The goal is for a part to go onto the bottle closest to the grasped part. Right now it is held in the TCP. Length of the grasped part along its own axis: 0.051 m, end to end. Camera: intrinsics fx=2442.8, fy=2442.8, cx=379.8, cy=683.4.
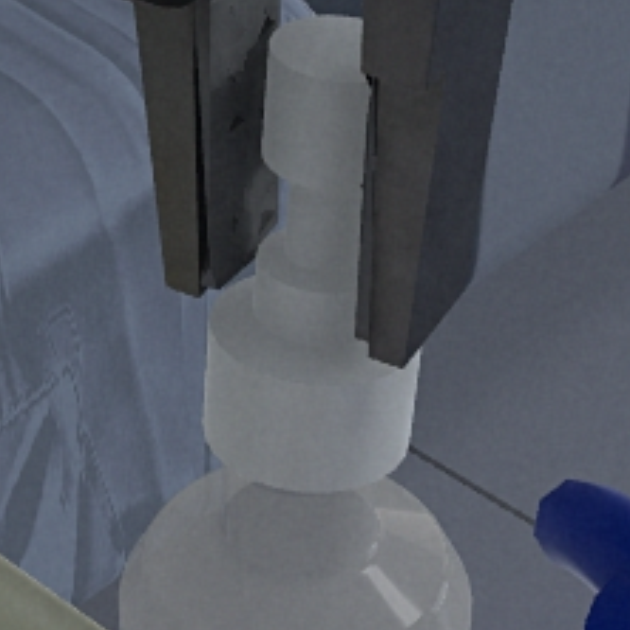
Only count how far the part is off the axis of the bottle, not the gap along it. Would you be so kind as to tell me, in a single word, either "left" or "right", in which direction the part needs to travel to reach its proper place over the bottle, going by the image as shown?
left
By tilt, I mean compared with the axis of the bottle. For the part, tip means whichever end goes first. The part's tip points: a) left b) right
a
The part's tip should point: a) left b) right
b
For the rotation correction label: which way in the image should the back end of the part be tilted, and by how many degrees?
Left, 4.2°
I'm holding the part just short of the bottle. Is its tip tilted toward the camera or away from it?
Toward the camera.
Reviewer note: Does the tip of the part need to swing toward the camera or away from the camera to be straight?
The tip needs to swing 7.6° away from the camera.
